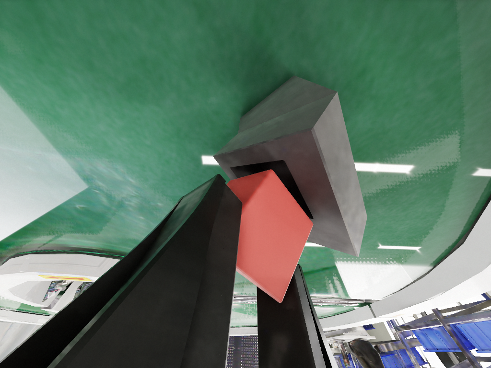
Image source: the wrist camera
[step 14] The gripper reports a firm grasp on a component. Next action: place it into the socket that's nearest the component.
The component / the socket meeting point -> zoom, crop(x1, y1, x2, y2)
crop(180, 130, 330, 280)
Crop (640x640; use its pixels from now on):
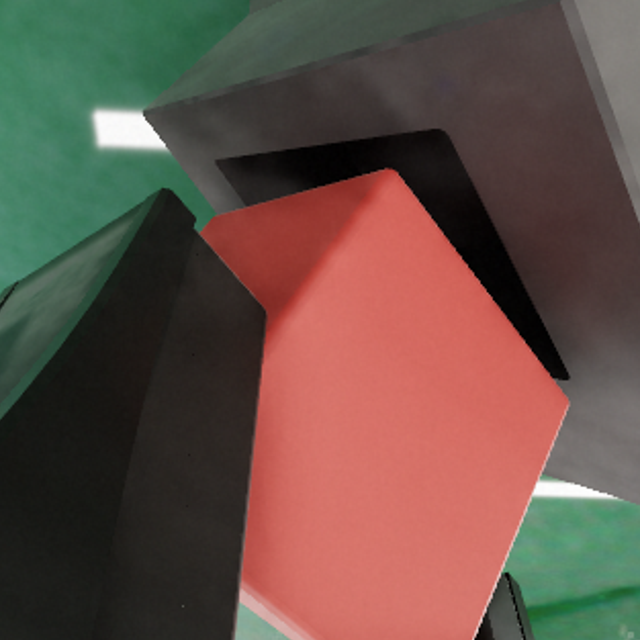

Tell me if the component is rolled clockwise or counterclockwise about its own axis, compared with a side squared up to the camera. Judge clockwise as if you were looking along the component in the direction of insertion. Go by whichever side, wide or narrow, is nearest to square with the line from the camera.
clockwise

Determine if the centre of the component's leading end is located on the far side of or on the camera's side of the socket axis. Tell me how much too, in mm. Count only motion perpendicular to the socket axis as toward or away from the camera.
far side, 1.6 mm

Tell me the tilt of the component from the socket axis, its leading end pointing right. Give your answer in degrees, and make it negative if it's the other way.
-0.6

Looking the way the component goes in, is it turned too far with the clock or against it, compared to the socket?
Against it

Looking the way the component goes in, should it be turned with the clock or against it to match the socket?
With it

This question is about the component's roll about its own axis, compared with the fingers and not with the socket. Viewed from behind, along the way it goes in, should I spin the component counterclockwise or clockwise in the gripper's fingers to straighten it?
clockwise

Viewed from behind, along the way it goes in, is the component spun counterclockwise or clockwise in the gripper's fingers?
counterclockwise
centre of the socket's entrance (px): (379, 262)
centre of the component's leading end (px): (374, 297)
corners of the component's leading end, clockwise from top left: (213, 213), (395, 162), (574, 402), (361, 376)
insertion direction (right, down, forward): [0.56, -0.69, 0.47]
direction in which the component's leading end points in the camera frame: [0.55, -0.69, 0.47]
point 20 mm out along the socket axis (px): (291, 391)

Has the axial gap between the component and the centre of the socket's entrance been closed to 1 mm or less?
no
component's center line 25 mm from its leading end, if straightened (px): (258, 471)
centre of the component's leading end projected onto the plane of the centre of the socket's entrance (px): (387, 276)
